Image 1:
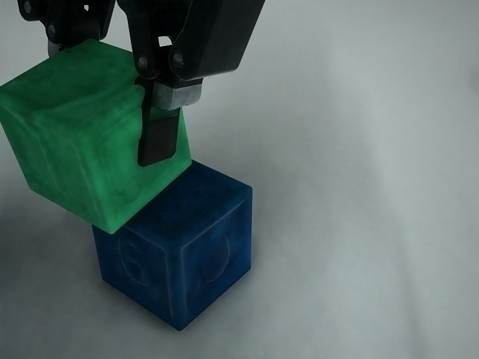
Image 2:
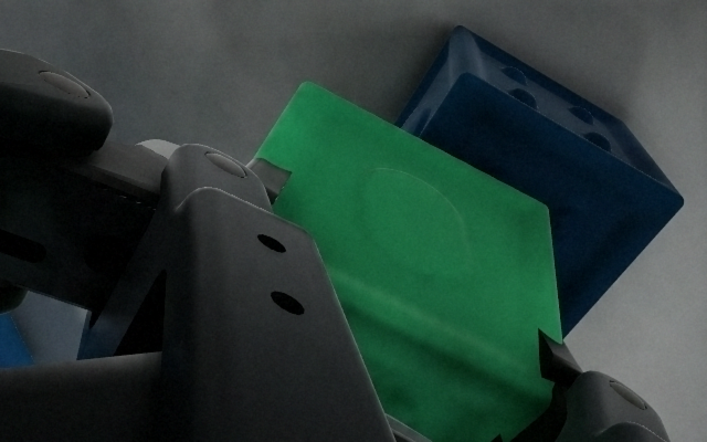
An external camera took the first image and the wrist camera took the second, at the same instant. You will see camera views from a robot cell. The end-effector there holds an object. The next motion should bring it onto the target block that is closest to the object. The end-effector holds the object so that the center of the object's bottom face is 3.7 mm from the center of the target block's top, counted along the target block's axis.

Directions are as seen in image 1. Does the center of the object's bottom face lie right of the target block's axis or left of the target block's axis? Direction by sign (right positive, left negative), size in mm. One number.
-25.9
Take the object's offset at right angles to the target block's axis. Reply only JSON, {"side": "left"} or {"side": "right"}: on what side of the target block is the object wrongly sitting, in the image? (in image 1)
{"side": "left"}
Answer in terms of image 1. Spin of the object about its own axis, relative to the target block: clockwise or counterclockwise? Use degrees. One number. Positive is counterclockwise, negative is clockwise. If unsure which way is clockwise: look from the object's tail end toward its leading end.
2
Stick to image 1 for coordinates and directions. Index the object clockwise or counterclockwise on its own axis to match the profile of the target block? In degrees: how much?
clockwise, 2°
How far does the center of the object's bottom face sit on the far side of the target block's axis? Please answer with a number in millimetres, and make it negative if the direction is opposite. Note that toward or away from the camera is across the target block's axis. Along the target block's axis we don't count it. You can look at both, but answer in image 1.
10.7
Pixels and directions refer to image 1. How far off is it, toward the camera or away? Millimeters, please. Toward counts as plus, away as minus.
-10.7 mm
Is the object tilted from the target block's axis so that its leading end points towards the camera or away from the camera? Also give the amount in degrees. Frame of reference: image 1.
away, 6°
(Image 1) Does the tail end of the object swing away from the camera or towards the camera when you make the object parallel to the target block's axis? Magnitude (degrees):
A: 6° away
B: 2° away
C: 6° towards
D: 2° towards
A
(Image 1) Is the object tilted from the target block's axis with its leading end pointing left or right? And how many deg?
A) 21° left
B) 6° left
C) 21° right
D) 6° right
D
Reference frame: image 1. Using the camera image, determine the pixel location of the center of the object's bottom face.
(112, 177)
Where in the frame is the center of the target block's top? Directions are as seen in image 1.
(170, 191)
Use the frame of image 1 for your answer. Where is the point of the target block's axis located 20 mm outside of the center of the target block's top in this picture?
(168, 154)
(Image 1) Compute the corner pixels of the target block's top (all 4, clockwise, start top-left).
(84, 196), (169, 146), (254, 186), (172, 247)
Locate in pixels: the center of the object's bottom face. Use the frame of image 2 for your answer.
(370, 238)
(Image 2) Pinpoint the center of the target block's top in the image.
(500, 239)
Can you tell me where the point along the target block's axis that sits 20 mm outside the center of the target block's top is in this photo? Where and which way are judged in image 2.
(508, 288)
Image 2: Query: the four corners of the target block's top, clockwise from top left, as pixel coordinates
(461, 67), (690, 203), (531, 379), (331, 272)
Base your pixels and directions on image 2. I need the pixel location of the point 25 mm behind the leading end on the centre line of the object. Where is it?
(349, 314)
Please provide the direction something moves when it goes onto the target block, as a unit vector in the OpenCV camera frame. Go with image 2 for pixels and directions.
[0.11, -0.44, 0.89]
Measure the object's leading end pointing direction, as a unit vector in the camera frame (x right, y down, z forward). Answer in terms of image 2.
[0.18, -0.54, 0.82]
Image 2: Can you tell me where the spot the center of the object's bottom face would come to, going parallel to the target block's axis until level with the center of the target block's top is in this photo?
(372, 230)
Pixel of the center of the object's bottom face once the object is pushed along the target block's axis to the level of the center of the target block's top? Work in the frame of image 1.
(113, 183)
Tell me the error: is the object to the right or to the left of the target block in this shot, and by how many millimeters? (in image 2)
To the left, 27.9 millimeters
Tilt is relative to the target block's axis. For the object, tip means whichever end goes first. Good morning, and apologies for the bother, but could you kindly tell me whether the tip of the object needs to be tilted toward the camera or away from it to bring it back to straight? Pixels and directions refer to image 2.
Away
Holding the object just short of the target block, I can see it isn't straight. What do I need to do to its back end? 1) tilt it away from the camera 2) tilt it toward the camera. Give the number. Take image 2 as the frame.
2
